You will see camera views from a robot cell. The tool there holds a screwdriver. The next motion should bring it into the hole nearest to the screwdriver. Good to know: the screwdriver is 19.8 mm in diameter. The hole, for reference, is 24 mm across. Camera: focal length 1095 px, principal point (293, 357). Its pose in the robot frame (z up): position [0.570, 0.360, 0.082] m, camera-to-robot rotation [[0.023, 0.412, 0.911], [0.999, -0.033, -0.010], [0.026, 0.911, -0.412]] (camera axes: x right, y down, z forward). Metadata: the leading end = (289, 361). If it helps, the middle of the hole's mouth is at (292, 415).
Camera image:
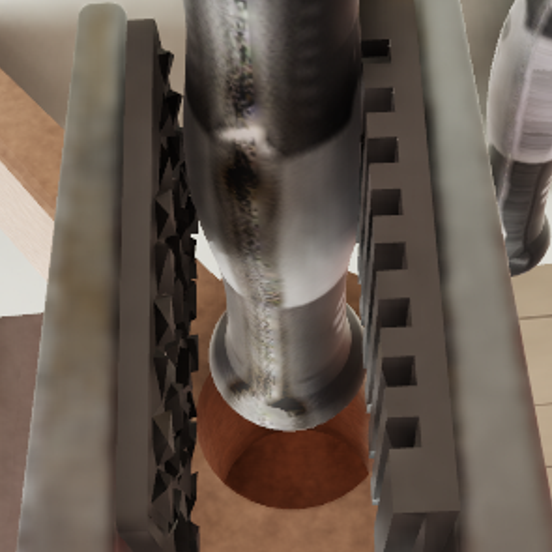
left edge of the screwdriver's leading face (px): (213, 366)
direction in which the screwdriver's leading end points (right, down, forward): [0.02, 0.36, 0.93]
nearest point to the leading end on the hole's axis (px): (292, 413)
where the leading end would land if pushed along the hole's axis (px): (289, 363)
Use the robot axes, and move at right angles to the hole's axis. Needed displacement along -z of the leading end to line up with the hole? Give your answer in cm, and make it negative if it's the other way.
-0.71
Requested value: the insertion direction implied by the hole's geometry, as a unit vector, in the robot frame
[1.00, 0.00, 0.00]
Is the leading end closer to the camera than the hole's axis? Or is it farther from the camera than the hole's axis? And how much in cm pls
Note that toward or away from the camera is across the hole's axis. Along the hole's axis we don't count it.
farther, 0.71 cm
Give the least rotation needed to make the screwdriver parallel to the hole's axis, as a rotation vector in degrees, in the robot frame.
[0, -3, 0]
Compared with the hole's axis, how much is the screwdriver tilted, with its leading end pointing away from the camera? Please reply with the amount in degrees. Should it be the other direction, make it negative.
3
